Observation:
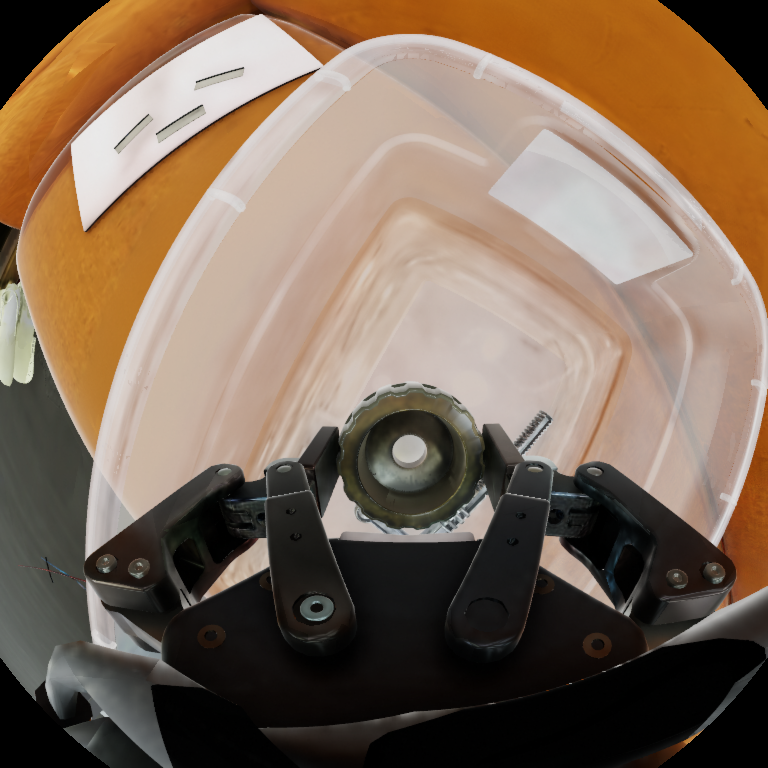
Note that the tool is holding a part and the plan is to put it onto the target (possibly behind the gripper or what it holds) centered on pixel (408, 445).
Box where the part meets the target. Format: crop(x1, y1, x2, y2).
crop(300, 340, 510, 550)
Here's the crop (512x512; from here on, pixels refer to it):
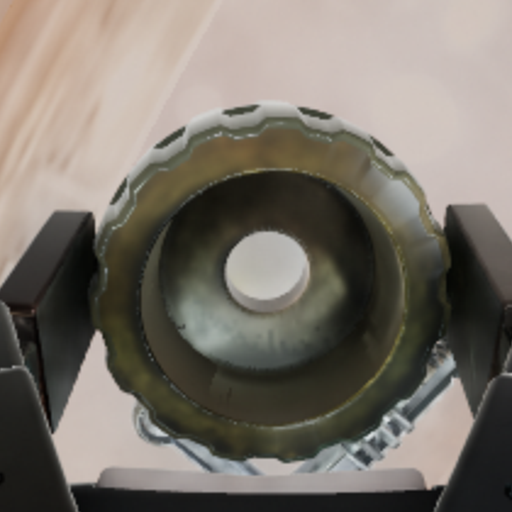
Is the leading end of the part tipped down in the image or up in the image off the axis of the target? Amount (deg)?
down, 1.0°
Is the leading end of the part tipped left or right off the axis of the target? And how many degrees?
right, 0.2°
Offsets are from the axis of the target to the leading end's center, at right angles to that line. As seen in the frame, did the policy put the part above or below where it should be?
Above
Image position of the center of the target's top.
(263, 256)
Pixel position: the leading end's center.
(264, 260)
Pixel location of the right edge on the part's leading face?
(420, 257)
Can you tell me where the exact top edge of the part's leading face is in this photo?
(265, 100)
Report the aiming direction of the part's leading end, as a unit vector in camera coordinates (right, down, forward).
[0.02, -0.04, 1.00]
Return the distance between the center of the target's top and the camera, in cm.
17.5 cm
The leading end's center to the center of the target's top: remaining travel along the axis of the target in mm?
Unclear from nearly end-on: probably 19 to 38 mm. A side view would help.
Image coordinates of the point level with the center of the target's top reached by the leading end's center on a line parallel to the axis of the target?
(258, 234)
